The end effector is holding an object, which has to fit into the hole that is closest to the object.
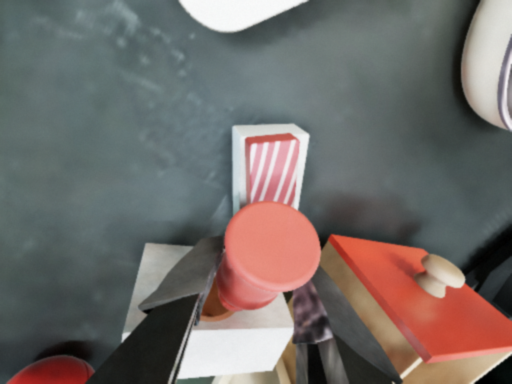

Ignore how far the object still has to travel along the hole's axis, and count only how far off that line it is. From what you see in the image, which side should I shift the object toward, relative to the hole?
The left
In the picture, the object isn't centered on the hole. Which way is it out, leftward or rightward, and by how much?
Rightward, 13.9 mm
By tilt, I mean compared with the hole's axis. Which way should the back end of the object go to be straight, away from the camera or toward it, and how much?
Away from the camera, 28 degrees.
